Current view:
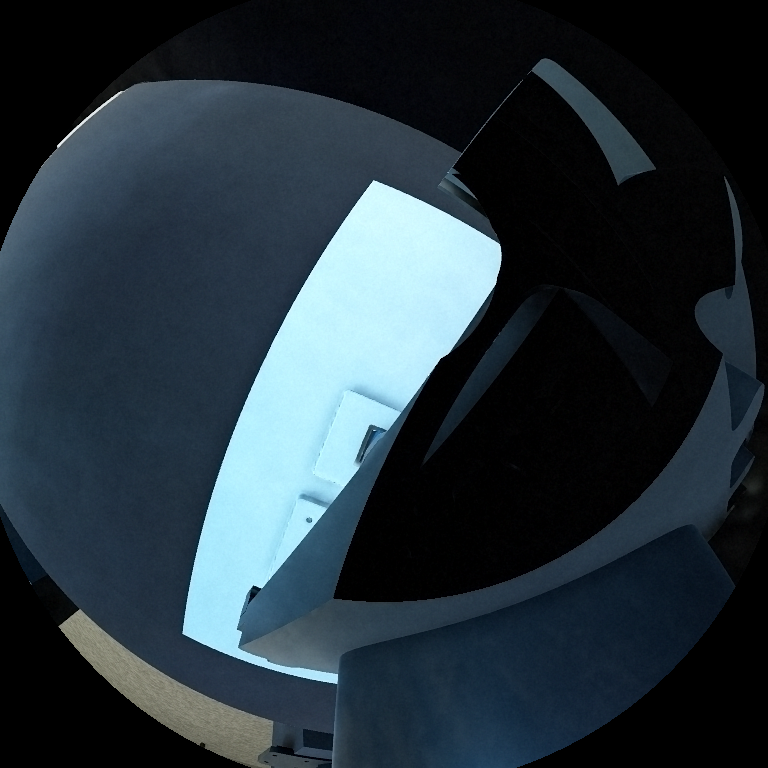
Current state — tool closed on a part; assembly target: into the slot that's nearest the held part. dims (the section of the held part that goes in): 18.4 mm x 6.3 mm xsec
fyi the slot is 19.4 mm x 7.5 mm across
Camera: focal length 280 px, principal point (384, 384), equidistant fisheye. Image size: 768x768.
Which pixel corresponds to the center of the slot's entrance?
(371, 448)
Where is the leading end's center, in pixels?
(373, 449)
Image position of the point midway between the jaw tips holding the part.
(383, 447)
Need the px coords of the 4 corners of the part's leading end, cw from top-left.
(375, 431), (385, 436), (370, 466), (360, 461)
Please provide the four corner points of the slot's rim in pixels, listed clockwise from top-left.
(372, 429), (384, 434), (371, 467), (358, 462)
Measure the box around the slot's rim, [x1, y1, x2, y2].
[358, 429, 384, 467]
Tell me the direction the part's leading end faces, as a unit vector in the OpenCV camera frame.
[-0.27, 0.05, 0.96]
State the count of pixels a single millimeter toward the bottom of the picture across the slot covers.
1.8
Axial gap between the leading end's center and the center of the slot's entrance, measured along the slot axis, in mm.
Unclear when looking along the axis: about 0 to 8 mm. A look from the side would settle it.
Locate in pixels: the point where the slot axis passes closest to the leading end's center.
(372, 448)
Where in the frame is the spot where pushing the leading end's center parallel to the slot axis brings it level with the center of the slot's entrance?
(372, 448)
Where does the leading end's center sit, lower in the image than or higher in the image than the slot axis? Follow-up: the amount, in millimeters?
0 mm
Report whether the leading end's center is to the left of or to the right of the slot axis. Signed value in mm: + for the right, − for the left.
0
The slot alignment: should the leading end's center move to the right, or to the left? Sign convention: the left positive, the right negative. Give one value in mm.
0
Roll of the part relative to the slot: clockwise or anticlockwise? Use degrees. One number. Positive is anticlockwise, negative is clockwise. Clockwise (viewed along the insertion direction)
-3.4
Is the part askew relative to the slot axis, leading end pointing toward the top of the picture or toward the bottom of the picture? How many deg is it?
Hard to tell from this view: somewhere between 26.0 degrees up and 9.0 degrees down. A closer look or another angle would help.
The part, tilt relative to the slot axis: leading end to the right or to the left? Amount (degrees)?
Can't tell exactly from this view: somewhere between 26.0 degrees left and 9.0 degrees right. A closer look or another angle would help.
